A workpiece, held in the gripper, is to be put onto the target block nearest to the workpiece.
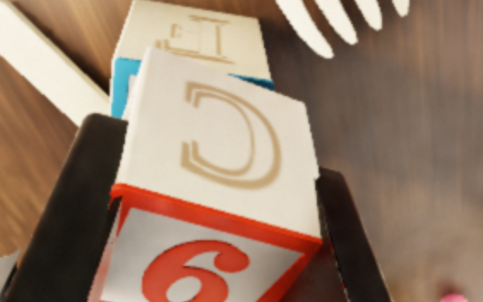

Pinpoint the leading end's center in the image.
[198, 134]
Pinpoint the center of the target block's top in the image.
[183, 136]
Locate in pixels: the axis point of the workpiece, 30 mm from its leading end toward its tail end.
[185, 275]
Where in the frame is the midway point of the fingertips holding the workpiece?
[203, 187]
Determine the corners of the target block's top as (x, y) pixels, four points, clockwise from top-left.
[109, 56], [275, 82], [243, 199], [104, 182]
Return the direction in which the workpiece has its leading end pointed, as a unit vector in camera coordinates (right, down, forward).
[0.04, -0.69, 0.73]
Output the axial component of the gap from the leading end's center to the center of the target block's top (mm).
2.3 mm
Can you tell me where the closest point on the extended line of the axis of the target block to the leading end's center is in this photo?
[182, 143]
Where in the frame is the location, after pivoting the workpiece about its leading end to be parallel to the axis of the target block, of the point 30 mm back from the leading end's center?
[194, 259]
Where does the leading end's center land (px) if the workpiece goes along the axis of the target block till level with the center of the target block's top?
[199, 127]
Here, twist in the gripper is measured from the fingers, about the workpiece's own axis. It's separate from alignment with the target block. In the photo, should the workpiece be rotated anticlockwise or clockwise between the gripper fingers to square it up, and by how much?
It should be rotated 6° anticlockwise between the fingers.
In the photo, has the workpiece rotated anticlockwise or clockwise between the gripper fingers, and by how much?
It has rotated 6° clockwise between the fingers.
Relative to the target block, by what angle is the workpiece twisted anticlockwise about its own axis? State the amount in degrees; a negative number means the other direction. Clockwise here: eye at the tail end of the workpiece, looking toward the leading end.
-13
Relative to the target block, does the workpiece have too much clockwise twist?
Yes.
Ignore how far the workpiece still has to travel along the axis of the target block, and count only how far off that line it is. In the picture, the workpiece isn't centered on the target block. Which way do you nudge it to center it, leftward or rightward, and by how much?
Leftward, 2.9 mm
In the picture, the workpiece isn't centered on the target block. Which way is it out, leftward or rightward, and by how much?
Rightward, 2.9 mm
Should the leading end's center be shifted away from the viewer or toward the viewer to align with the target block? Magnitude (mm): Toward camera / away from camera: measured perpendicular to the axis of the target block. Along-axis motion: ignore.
away, 2.1 mm
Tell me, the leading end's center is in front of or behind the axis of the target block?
in front
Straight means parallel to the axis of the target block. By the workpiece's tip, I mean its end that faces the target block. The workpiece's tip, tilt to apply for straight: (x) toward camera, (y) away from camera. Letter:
y
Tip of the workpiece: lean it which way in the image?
Left
